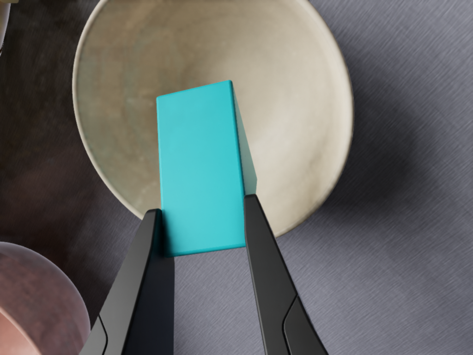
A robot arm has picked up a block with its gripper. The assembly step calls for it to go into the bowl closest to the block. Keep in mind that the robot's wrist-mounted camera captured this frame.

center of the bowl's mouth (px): (199, 122)
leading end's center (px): (209, 139)
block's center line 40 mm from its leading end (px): (186, 193)
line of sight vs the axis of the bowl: 26°
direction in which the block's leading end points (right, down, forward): [0.10, -0.47, 0.88]
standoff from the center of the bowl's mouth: 9 mm
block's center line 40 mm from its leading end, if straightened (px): (162, 180)
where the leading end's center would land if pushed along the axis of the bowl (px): (217, 133)
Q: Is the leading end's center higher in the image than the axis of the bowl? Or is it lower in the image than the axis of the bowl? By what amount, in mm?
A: lower, 4 mm
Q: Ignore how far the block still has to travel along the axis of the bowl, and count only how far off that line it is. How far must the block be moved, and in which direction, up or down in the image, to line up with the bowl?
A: 4 mm up
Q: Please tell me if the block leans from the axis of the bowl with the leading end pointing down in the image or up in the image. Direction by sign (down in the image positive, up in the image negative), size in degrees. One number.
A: -5
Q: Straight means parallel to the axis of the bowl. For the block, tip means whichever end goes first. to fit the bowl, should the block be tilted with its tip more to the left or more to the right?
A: right
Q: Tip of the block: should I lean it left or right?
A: Right.
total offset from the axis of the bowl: 8 mm
